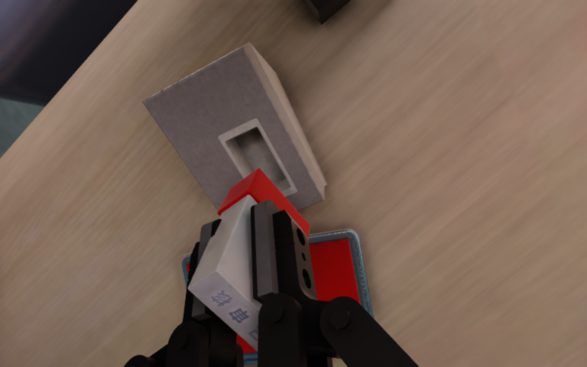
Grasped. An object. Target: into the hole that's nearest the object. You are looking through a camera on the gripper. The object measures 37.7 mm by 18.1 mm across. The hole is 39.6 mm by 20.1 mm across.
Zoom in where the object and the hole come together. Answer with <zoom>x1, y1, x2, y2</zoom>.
<zoom>130, 70, 420, 360</zoom>
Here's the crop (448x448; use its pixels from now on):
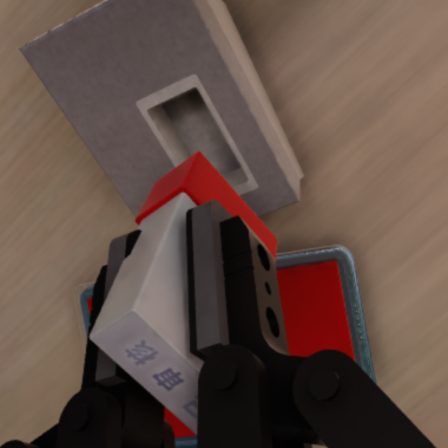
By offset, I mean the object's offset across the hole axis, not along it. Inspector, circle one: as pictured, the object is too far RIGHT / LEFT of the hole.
Right
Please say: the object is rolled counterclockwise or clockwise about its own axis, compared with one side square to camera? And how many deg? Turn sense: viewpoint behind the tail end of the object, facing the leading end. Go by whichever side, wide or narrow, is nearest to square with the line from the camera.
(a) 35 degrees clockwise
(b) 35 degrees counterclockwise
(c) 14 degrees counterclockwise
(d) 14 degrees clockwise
a
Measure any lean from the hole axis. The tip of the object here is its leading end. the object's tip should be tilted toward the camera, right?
yes
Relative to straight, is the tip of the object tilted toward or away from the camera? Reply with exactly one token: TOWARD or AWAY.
AWAY
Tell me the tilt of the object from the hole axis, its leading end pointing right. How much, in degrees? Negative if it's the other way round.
2
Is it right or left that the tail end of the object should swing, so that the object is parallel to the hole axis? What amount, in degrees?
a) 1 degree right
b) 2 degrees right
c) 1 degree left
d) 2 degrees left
b
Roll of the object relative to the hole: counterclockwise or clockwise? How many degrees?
12 degrees counterclockwise
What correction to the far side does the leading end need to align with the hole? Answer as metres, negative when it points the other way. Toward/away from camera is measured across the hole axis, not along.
-0.0017
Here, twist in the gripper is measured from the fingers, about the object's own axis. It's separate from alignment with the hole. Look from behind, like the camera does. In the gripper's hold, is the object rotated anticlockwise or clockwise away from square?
It's rotated anticlockwise by 12 degrees.
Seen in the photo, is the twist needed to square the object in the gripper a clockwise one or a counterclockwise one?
It's a clockwise twist.
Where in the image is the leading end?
(217, 211)
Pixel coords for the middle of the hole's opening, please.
(199, 146)
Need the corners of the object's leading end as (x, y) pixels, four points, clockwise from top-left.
(154, 182), (199, 149), (278, 240), (233, 267)
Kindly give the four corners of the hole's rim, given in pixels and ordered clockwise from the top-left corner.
(146, 110), (196, 86), (249, 180), (201, 199)
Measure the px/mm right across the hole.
2.8
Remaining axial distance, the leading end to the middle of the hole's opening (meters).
0.0341 m
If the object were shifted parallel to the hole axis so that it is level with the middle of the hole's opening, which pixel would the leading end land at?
(230, 160)
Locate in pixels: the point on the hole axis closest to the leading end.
(180, 195)
